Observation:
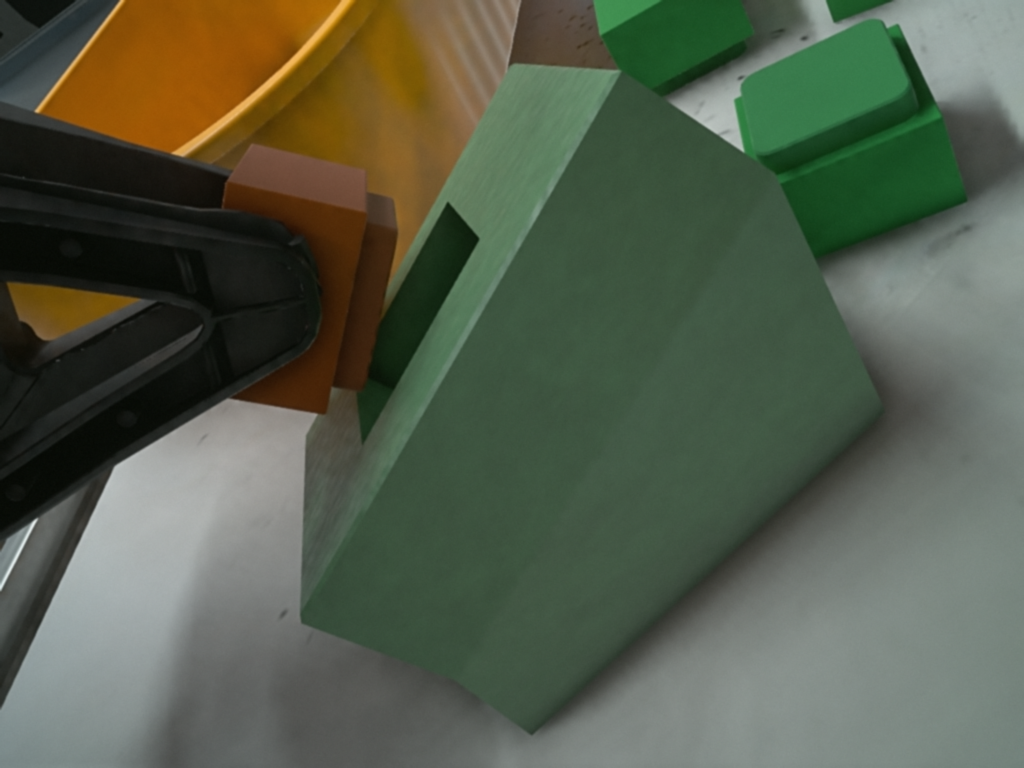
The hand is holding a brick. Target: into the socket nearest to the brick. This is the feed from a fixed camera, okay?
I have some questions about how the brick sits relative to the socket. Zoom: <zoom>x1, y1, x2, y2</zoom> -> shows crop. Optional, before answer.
<zoom>170, 40, 640, 510</zoom>
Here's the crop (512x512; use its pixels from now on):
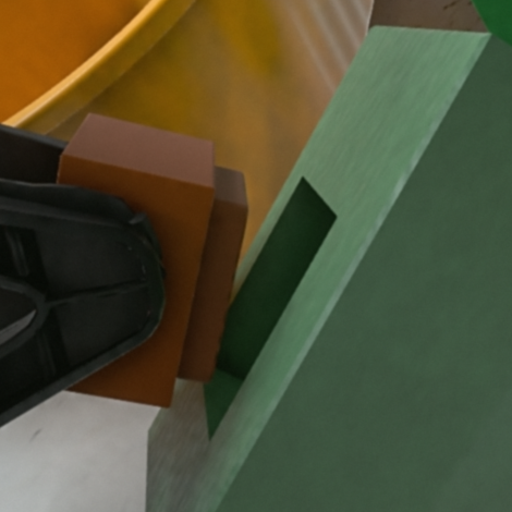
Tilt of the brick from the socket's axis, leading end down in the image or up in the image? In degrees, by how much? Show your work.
Leading end at (227, 274)
10 mm back along its center line: (159, 260)
If it were straight, that would be at (166, 242)
The difference has a component of 18.8 px down in the image
At about 6.88 px/mm, that's 18.8 / 6.88 = 2.7 mm
Its back end leans asin(2.7 / 10) = 16° that way, so its leading end points up in the image
Final answer: 16° up
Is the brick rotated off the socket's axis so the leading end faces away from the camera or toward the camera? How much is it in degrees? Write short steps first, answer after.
If it were straight, the brick would be seen about 81° from end-on
It's seen about 86° from end-on
Its back end leans 86 - 81 = 5° away from the camera, so its leading end points toward the camera
Final answer: 5° toward
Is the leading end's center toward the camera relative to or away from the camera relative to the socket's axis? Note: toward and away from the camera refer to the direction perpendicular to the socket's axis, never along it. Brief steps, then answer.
Leading end at (227, 274), socket at (259, 297)
Gap along the axis ≈ 4.4 mm
Pushed straight in, it lands at (253, 288)
Its miss has a component of 9.6 px away from the camera
Scale that way ≈ 1.36 px/mm
Offset = 9.6 / 1.36 = 7.1 mm
Final answer: away
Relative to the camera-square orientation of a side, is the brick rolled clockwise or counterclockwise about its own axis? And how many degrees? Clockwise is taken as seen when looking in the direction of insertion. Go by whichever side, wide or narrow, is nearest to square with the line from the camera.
17° clockwise
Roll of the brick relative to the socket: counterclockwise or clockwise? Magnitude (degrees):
5° clockwise
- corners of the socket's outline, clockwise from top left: (302, 175), (337, 216), (209, 442), (200, 359)
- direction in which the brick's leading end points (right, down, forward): [0.96, 0.18, 0.23]
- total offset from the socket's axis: 7.1 mm
